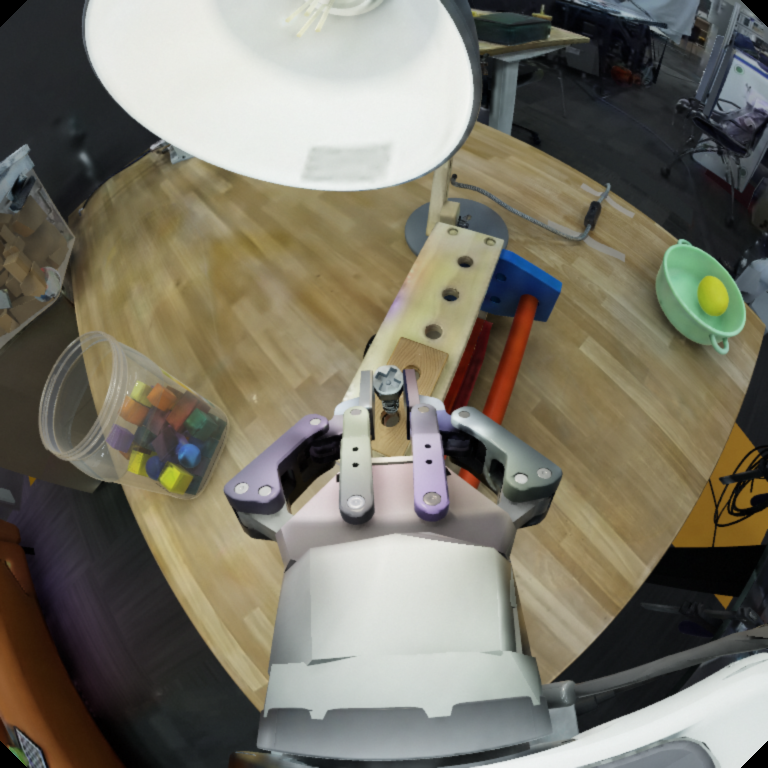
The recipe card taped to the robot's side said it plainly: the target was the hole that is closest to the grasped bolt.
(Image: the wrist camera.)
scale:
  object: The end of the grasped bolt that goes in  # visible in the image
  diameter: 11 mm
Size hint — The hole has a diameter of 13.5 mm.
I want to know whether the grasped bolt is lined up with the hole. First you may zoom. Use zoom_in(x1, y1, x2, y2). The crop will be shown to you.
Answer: zoom_in(360, 360, 460, 460)
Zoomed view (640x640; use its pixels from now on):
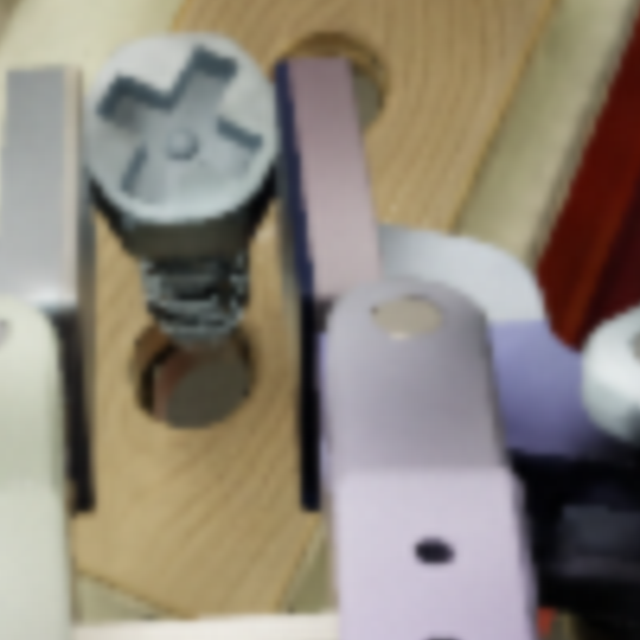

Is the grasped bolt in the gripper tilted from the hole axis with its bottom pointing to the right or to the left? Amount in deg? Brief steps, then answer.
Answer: Bottom at (200, 316)
50 mm back along its center line: (179, 129)
If it were straight, that would be at (143, 138)
The difference has a component of 37.0 px to the right
At about 11.3 px/mm, that's 37.0 / 11.3 = 3.3 mm
Its top leans asin(3.3 / 50) = 4° that way, so its bottom points to the left
Answer: 4 deg left

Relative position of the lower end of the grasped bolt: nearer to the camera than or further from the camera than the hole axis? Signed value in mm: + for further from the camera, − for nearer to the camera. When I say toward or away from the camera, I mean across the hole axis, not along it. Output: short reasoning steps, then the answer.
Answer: Bottom at (200, 316), hole at (190, 370)
Gap along the axis ≈ 3.1 mm
Pushed straight in, it lands at (203, 325)
Its miss has a component of 38.3 px further from the camera
Scale that way ≈ 8.65 px/mm
Offset = 38.3 / 8.65 = 4.4 mm
Answer: 4.4
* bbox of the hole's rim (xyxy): [129, 311, 252, 429]
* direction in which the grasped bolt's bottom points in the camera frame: [0.06, 0.40, 0.92]
